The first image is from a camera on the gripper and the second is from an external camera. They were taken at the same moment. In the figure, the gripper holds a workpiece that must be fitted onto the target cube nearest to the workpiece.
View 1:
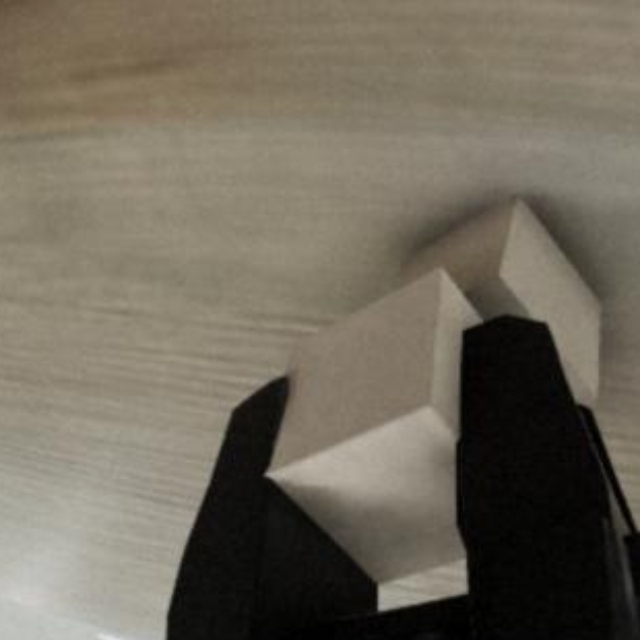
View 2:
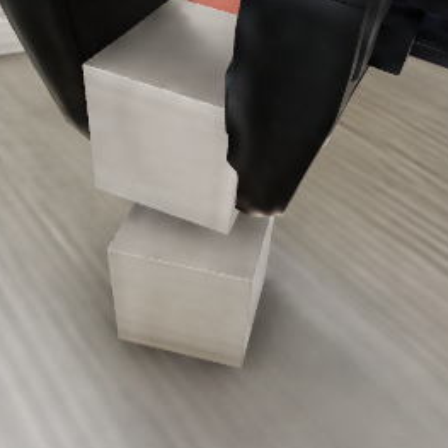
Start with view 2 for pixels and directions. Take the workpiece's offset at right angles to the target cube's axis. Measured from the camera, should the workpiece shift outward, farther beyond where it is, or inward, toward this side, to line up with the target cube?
Inward
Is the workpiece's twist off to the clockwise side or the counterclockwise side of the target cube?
clockwise
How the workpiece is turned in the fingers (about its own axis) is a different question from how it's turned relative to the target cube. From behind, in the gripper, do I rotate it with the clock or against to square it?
with
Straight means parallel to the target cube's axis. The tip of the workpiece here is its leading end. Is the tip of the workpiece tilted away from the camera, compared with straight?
Yes
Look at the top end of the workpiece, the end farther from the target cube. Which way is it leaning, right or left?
Right
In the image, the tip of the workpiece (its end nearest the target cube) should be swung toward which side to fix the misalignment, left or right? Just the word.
right
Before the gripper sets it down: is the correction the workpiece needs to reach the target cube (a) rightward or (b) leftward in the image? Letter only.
a
